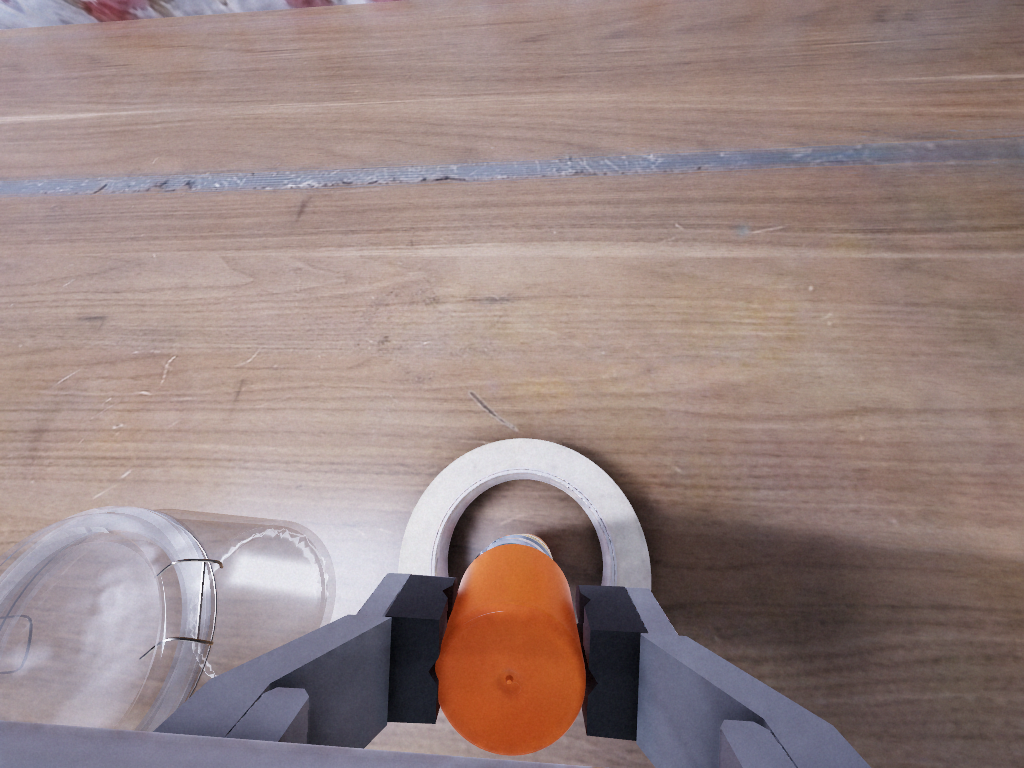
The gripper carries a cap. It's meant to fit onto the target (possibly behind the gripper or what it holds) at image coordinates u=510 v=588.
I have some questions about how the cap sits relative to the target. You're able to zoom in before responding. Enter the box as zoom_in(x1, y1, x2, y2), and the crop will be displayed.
zoom_in(400, 470, 640, 710)
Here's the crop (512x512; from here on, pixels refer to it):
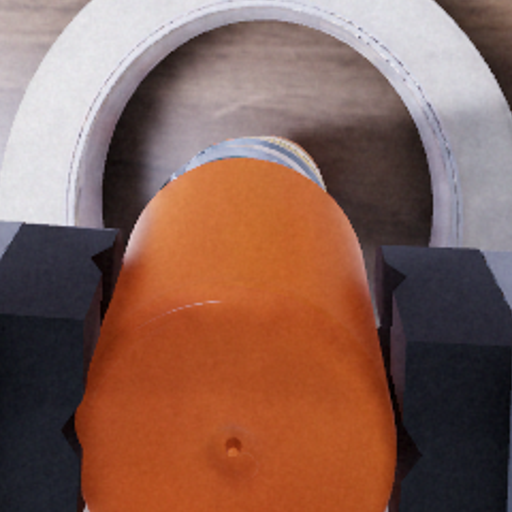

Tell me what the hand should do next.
Tilt the cap's back end 22 degrees toward the top of the picture, pivoting on its leading end. Move the cap 2 mm to the left and 1 mm toward the top of the picture. Then guide it straight on.
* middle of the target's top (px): [236, 251]
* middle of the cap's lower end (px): [243, 277]
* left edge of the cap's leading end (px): [124, 277]
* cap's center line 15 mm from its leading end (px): [238, 372]
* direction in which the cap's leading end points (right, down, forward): [0.04, 0.00, 1.00]

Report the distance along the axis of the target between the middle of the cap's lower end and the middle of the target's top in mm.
Hard to tell when looking along the axis: roughly 3 to 15 mm. A side view would settle it.
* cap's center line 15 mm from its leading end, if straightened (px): [232, 304]
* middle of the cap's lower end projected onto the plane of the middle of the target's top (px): [251, 260]
